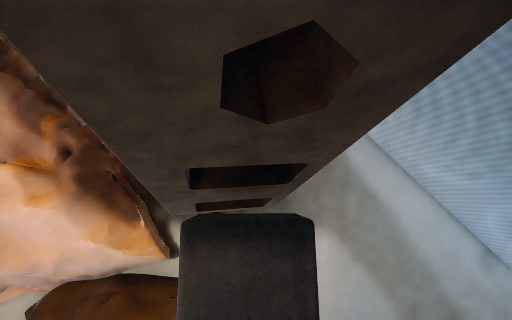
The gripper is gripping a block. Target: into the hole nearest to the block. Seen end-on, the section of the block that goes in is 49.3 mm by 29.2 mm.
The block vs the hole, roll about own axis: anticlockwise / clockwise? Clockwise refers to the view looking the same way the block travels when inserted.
Anticlockwise
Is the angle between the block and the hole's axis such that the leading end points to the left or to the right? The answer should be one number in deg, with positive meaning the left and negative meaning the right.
-6
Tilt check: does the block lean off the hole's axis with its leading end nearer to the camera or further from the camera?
Nearer
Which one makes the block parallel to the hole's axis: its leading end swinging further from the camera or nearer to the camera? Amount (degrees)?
Further, 13 degrees
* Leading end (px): x=247, y=215
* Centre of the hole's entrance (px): x=244, y=177
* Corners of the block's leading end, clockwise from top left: x=179, y=220, x=195, y=213, x=297, y=212, x=315, y=217
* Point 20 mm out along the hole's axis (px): x=249, y=222
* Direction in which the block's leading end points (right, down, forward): [-0.01, -0.99, 0.15]
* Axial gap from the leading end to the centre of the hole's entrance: 17.3 mm
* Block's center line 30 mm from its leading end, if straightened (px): x=255, y=296
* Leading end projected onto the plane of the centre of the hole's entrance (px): x=244, y=176
